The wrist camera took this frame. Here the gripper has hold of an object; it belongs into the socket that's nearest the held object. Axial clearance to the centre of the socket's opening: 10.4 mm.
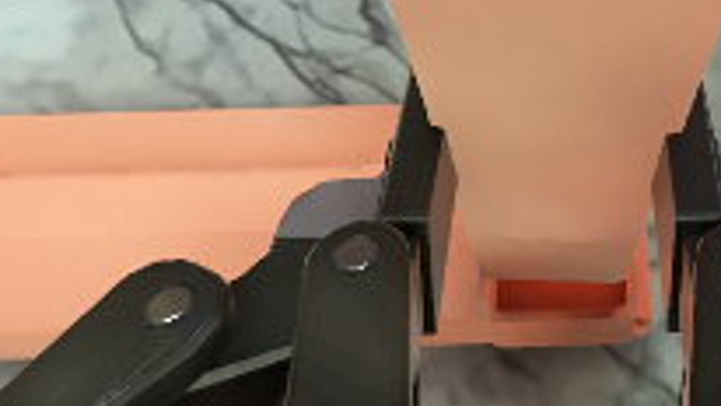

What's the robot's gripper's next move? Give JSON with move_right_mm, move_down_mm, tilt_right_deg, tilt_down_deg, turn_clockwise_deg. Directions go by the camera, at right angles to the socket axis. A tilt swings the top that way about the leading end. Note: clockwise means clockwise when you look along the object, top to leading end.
{"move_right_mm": 0.3, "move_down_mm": 4.9, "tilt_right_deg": -3, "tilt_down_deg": -2, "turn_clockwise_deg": -3}
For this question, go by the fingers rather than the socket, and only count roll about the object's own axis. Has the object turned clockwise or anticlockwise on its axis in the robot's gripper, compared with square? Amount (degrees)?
clockwise, 2 degrees
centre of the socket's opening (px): (557, 267)
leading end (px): (554, 236)
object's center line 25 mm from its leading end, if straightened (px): (549, 208)
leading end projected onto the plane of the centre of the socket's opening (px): (556, 247)
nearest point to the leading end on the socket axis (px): (555, 258)
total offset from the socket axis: 4.9 mm
